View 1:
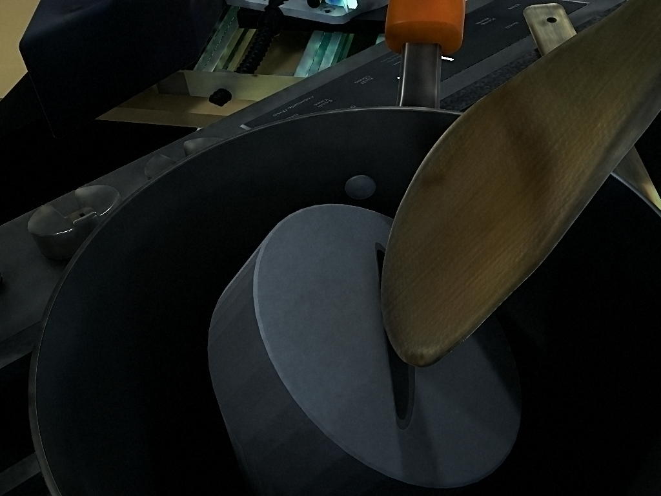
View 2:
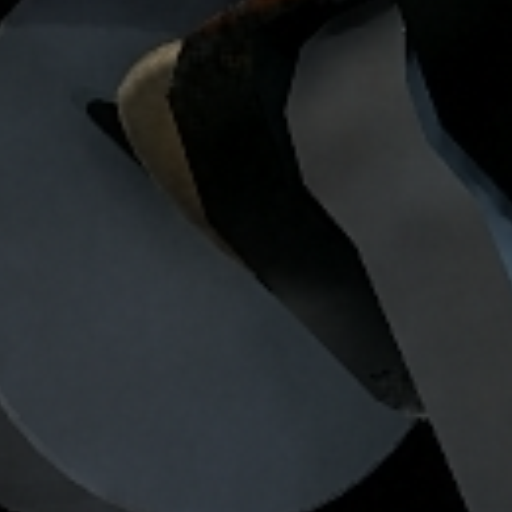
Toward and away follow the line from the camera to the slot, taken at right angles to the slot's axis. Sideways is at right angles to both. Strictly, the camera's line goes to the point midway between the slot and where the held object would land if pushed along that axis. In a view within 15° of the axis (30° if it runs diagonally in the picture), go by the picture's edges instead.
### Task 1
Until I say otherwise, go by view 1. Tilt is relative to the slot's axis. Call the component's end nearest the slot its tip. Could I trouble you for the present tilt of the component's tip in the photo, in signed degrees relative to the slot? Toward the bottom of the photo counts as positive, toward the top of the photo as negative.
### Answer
+3.4°
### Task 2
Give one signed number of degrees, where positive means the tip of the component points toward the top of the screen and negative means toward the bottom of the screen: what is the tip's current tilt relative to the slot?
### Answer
-3.4
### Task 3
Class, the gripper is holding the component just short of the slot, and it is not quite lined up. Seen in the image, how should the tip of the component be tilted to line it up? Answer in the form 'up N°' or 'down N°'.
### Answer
up 3.4°
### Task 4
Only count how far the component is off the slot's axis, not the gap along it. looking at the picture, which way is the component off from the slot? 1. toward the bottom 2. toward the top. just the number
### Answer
2
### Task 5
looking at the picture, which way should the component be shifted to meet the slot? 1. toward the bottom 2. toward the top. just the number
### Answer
1
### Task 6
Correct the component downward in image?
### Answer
Yes
